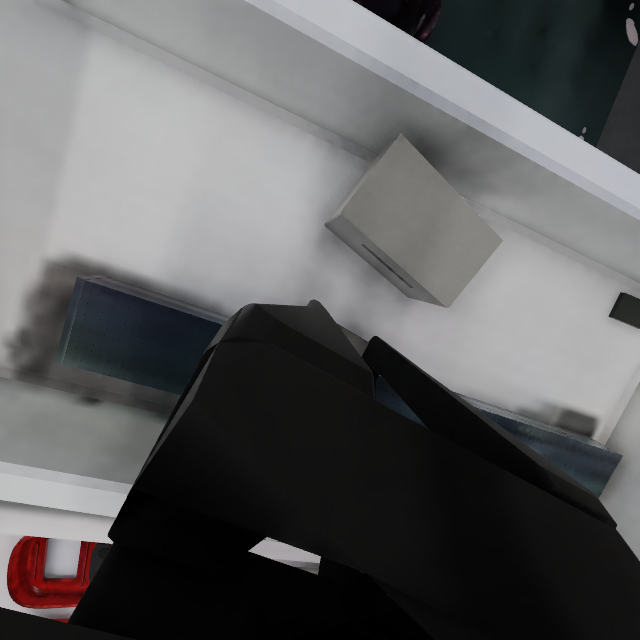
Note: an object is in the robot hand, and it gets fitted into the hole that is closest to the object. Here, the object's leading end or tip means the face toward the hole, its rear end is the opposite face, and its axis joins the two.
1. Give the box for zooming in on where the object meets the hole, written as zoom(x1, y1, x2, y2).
zoom(290, 210, 460, 380)
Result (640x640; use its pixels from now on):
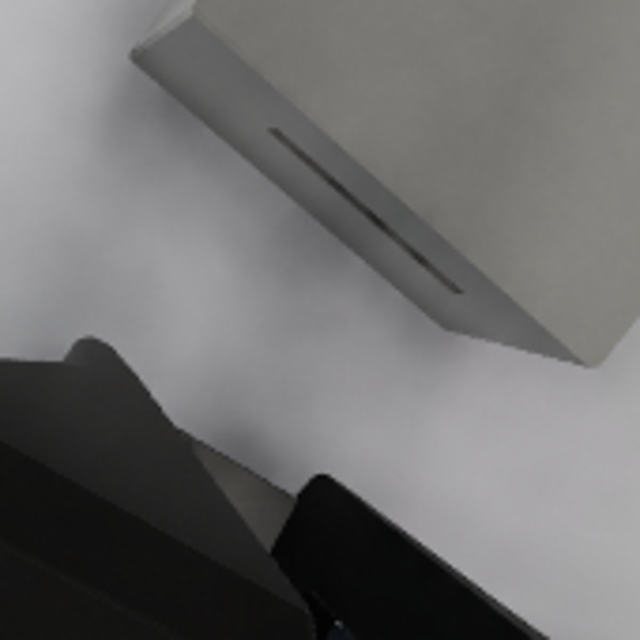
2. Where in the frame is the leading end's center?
[191, 436]
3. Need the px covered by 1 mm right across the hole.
9.1
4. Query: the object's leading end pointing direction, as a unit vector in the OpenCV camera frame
[0.50, -0.86, 0.07]
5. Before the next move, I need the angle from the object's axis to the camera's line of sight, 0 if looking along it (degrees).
85
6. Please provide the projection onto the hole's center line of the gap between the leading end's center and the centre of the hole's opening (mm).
31
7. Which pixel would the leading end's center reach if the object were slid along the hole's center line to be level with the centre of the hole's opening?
[369, 208]
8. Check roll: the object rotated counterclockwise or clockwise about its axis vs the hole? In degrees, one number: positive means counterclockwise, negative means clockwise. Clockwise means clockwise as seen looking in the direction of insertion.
12
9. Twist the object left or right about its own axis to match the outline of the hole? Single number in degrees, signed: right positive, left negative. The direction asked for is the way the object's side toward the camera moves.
12
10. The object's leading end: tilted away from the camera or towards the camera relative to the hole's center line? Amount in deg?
7° away
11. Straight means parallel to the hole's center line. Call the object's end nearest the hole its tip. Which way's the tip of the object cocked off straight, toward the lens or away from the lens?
Away
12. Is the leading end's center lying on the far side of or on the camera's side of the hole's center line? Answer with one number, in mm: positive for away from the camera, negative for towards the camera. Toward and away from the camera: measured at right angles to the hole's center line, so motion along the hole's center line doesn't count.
-3
